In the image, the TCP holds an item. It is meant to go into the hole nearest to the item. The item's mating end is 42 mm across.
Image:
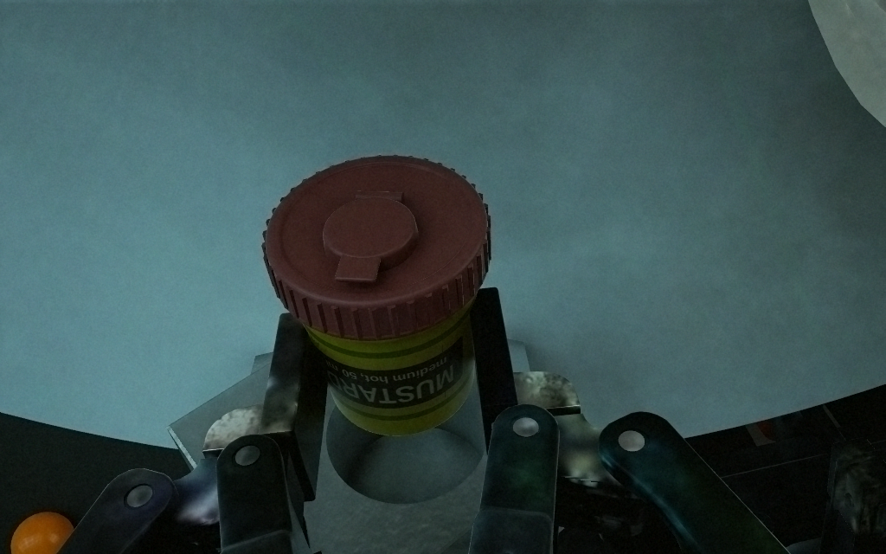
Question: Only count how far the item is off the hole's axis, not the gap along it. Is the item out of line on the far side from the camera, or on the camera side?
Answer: On the far side from the camera, 0.8 mm.
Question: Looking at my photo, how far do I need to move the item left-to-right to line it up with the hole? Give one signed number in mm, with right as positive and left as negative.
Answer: -1.0 mm
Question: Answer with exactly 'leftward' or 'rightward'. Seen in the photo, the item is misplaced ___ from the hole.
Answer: rightward
